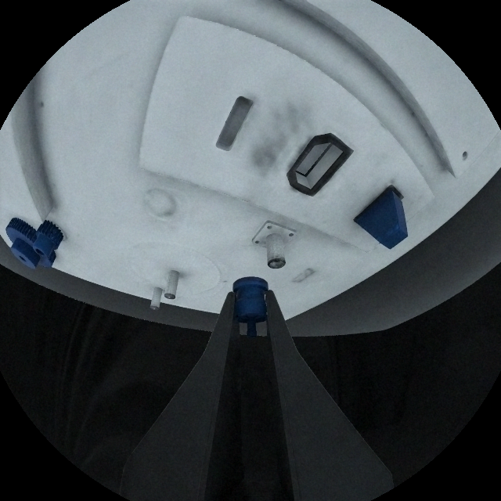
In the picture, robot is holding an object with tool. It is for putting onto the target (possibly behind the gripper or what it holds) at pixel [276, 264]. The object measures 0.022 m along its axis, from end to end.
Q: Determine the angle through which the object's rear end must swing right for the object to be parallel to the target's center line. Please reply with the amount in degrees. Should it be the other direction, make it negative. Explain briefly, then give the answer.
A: Leading end at [250, 284]
20 mm back along its center line: [251, 332]
If it were straight, that would be at [250, 332]
The difference has a component of 1.0 px right
At about 2.71 px/mm, that's 1.0 / 2.71 = 0.4 mm
Its rear end leans asin(0.4 / 20) = 1° that way, so its leading end points left
=> -1
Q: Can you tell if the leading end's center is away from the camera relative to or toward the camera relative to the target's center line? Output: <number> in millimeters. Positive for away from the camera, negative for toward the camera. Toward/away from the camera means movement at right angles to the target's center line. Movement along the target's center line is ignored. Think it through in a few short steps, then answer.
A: Leading end at [250, 284], target at [276, 264]
Gap along the axis ≈ 11.1 mm
Pushed straight on, it lands at [250, 261]
Its miss has a component of 4.3 px toward the camera
Scale that way ≈ 1.19 px/mm
Offset = 4.3 / 1.19 = 3.6 mm
=> -3.6
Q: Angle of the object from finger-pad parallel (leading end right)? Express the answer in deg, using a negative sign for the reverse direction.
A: 0
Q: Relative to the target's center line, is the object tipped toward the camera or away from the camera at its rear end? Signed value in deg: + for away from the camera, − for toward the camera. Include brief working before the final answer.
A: Leading end at [250, 284]
20 mm back along its center line: [251, 332]
If it were straight, that would be at [250, 332]
The difference has a component of 0.0 px toward the camera
At about 0.56 px/mm, that's 0.0 / 0.56 = 0.0 mm
Its rear end leans asin(0.0 / 20) = 0° that way
=> 0
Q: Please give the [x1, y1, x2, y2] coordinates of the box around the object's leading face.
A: [232, 276, 268, 291]
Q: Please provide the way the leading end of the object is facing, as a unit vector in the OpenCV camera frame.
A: [-0.02, -0.81, 0.59]
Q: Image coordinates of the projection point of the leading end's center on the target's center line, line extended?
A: [278, 286]
